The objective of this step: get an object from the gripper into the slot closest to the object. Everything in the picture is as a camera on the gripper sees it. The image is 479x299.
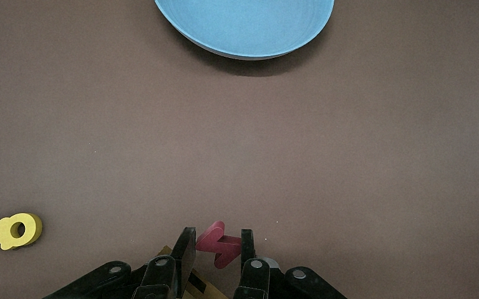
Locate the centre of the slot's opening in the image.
(189, 276)

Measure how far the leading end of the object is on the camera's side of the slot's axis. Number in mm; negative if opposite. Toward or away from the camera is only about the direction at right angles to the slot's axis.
-7.6

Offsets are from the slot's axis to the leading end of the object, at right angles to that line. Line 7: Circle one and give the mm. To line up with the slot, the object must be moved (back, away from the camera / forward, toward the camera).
Forward, toward the camera, 7.6 mm

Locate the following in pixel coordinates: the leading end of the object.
(207, 255)

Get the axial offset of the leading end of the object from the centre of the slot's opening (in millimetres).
13.7

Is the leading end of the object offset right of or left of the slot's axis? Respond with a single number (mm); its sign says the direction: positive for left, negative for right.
-0.3

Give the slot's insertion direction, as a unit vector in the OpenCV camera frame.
[-0.63, 0.77, 0.07]

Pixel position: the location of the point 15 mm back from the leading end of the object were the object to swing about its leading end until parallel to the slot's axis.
(222, 238)

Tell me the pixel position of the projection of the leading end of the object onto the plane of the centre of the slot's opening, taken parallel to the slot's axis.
(194, 271)

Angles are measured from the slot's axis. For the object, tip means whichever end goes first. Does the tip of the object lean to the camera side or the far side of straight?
It leans to the far side, by 5°.

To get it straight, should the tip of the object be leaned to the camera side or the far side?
Lean it 5° to the camera side.

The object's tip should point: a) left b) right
b

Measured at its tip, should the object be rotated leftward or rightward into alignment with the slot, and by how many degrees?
Rightward, 7°

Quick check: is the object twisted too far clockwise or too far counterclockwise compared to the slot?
counterclockwise

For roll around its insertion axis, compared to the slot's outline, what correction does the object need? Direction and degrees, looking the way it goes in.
Clockwise 12°

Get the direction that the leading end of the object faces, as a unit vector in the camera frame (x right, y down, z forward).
[-0.70, 0.69, 0.18]

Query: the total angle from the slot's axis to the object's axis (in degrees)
9
